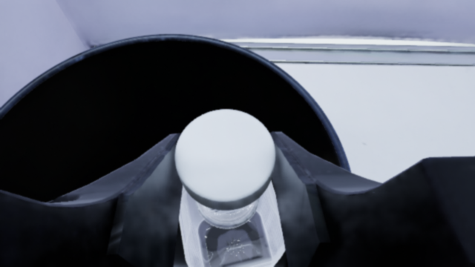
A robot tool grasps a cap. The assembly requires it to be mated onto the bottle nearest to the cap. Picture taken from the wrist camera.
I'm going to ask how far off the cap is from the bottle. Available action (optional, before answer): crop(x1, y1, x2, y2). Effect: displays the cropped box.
crop(110, 67, 310, 267)
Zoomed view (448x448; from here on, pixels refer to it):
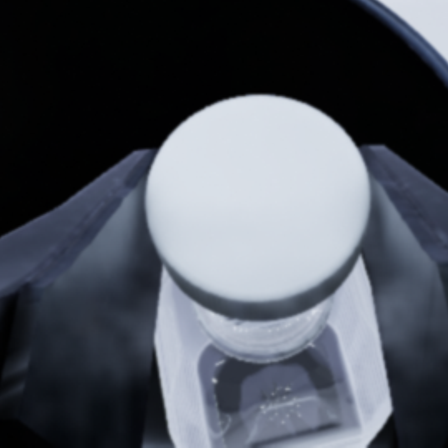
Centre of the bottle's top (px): (259, 268)
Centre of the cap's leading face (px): (260, 216)
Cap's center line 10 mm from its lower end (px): (258, 195)
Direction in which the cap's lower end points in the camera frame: [0.01, 0.46, 0.89]
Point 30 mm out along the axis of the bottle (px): (253, 227)
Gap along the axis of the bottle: 60.0 mm
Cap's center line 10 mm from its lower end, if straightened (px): (257, 195)
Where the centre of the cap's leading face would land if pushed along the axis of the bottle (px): (270, 304)
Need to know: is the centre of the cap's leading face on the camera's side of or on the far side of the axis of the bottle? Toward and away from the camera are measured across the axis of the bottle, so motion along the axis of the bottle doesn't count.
Camera's side
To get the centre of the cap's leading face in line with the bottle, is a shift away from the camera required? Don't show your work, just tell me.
Yes
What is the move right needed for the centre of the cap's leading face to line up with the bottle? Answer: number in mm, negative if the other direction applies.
-1.7
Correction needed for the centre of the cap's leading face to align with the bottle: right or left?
Left
